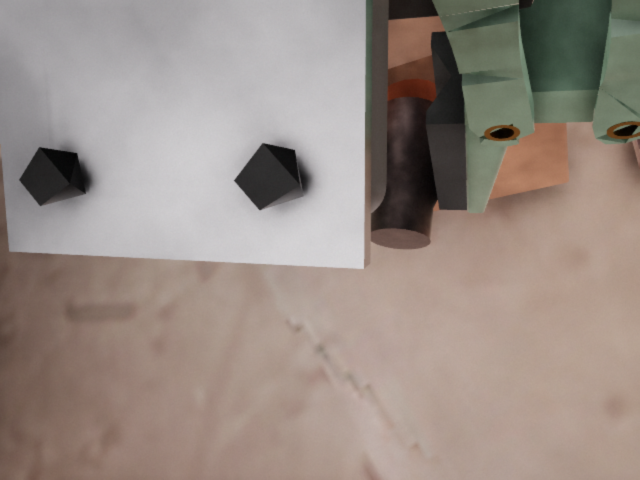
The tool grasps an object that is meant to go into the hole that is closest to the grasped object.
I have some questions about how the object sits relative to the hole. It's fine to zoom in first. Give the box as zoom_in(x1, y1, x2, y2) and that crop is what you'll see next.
zoom_in(290, 50, 570, 330)
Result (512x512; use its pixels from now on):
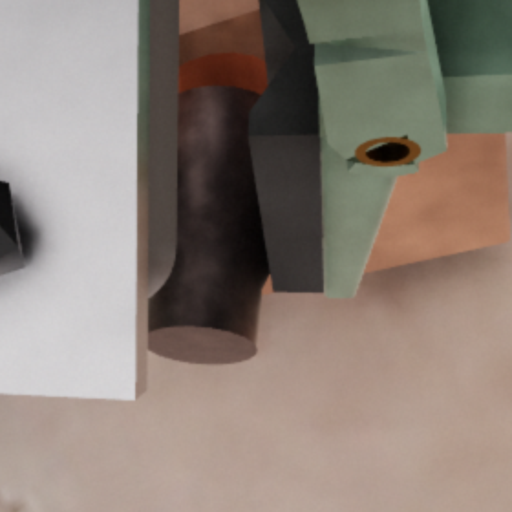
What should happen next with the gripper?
Tilt the object's tail end 10° to the right and 8° nearer to the camera, pivoting on its leading end. Move the object 0.6 mm nearer to the camera. Then slide it straight in.
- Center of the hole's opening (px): x=218, y=101
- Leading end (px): x=220, y=121
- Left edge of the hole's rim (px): x=151, y=111
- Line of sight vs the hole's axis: 49°
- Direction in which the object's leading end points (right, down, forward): [0.13, -0.94, 0.31]
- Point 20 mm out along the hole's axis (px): x=229, y=202
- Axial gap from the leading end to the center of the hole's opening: 3.7 mm
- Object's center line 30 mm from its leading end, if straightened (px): x=239, y=282
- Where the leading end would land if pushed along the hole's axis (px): x=218, y=103
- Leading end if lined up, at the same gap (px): x=220, y=119
